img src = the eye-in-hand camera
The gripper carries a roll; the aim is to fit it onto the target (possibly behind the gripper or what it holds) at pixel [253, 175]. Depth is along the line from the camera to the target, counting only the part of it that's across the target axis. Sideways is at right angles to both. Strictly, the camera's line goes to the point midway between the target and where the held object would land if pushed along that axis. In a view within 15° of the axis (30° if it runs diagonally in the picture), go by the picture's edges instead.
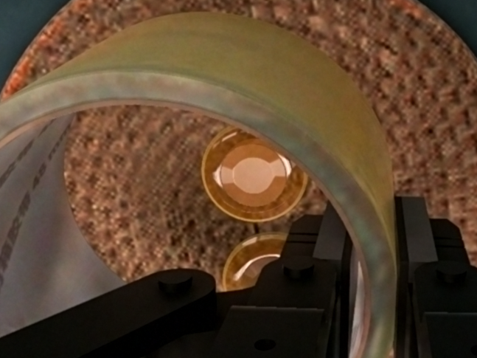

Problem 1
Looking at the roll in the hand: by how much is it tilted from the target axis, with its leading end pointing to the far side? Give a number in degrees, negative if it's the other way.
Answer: -5
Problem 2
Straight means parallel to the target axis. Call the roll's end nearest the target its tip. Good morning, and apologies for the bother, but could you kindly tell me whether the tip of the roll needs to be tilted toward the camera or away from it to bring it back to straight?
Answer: Away
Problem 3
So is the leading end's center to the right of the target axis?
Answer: No
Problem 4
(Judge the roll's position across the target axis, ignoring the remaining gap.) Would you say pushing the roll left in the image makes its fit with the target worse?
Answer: Yes
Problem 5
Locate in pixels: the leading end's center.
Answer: (218, 186)
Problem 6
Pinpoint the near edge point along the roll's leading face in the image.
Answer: (296, 34)
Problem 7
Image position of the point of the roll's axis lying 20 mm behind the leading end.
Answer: (199, 222)
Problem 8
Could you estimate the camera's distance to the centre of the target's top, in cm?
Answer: 20.4 cm
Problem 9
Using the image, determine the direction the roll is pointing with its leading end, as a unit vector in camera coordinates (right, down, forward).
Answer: [-0.02, -0.33, 0.94]
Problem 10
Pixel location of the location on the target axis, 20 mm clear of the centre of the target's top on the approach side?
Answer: (241, 200)
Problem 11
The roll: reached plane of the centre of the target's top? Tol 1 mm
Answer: No
